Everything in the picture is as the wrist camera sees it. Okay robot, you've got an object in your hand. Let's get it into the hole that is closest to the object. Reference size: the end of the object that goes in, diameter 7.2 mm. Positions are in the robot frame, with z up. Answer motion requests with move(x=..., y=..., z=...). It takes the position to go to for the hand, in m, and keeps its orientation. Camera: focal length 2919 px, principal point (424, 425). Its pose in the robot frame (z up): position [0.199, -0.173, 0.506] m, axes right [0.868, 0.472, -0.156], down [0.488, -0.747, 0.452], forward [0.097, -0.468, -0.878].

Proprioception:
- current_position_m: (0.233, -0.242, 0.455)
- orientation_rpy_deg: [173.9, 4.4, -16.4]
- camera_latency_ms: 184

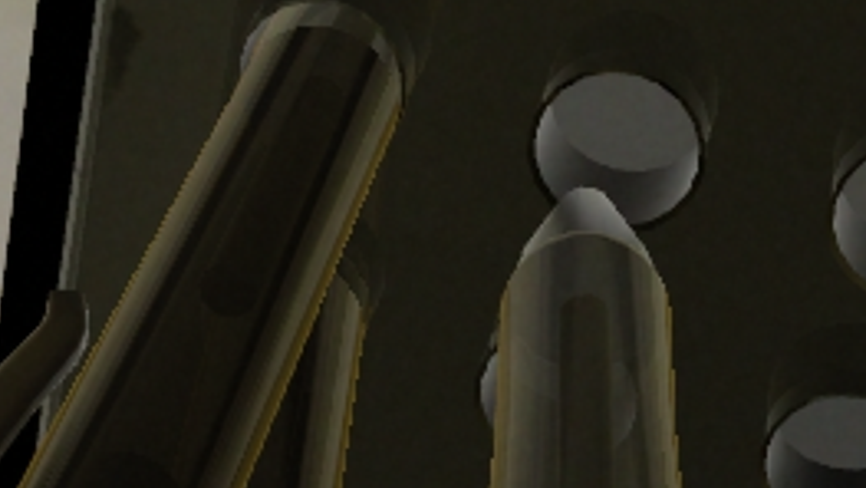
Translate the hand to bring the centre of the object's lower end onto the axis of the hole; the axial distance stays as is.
move(x=0.233, y=-0.238, z=0.455)
